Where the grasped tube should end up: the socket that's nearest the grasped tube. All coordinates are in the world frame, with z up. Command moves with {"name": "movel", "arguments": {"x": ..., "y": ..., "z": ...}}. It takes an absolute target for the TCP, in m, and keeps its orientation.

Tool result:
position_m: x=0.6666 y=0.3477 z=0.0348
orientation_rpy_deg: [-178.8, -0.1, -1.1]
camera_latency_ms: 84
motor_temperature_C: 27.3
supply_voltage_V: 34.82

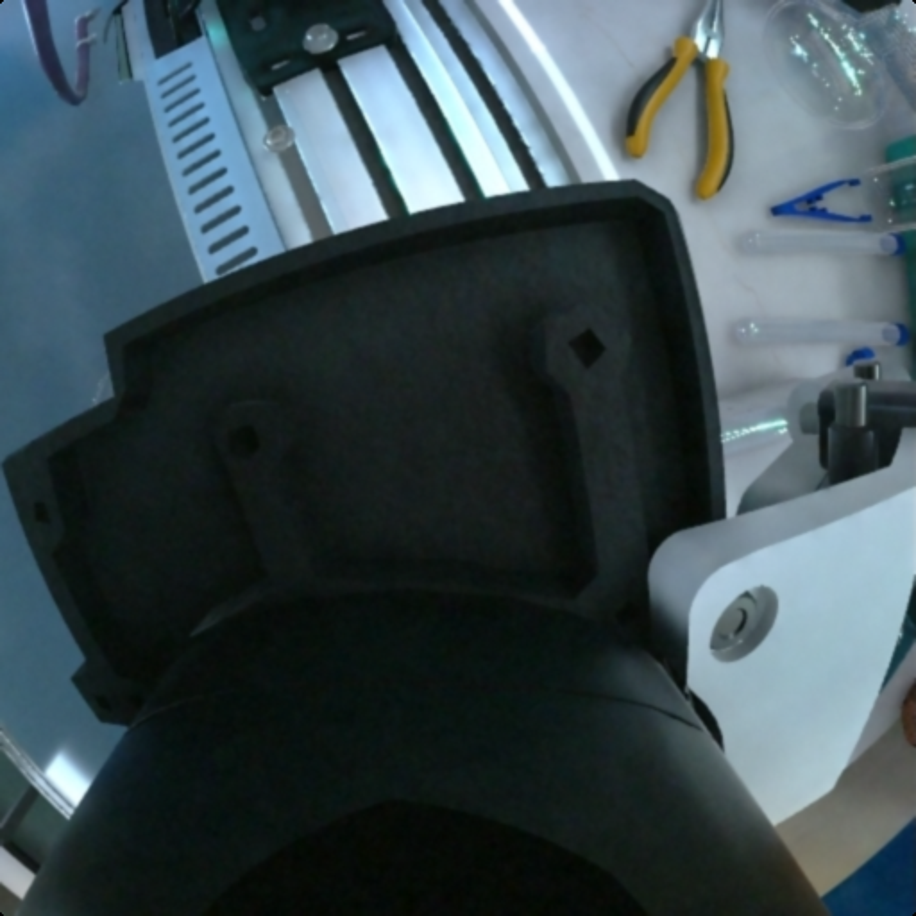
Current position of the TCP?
x=0.6666 y=0.3477 z=0.0348
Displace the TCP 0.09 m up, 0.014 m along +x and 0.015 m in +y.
{"name": "movel", "arguments": {"x": 0.6806, "y": 0.3627, "z": 0.1248}}
